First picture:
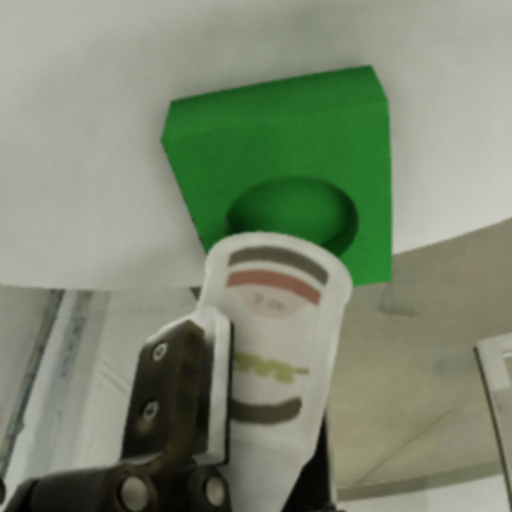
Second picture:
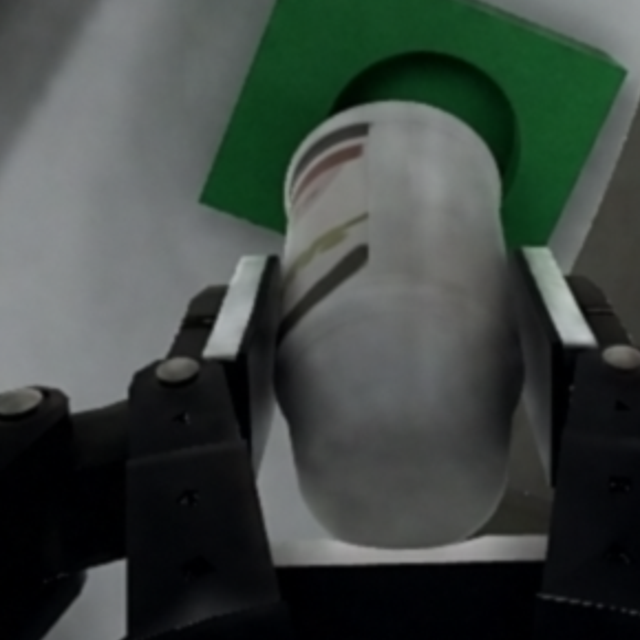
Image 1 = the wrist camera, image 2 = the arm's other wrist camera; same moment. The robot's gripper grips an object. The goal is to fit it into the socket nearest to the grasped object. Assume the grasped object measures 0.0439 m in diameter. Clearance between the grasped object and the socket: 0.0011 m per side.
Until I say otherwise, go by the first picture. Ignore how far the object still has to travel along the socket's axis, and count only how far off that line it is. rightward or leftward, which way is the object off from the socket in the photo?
leftward
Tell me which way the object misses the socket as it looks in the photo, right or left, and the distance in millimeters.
Left, 5 millimeters
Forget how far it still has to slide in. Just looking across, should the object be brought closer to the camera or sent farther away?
farther away
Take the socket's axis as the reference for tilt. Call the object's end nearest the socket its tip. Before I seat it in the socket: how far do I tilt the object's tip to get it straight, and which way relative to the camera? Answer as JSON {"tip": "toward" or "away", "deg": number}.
{"tip": "away", "deg": 8.6}
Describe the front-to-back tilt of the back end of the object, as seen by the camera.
Leaning away from the camera
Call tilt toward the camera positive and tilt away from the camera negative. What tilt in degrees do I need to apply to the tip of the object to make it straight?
-8.6°
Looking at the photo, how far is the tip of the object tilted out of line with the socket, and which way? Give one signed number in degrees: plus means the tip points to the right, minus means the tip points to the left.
13.3°
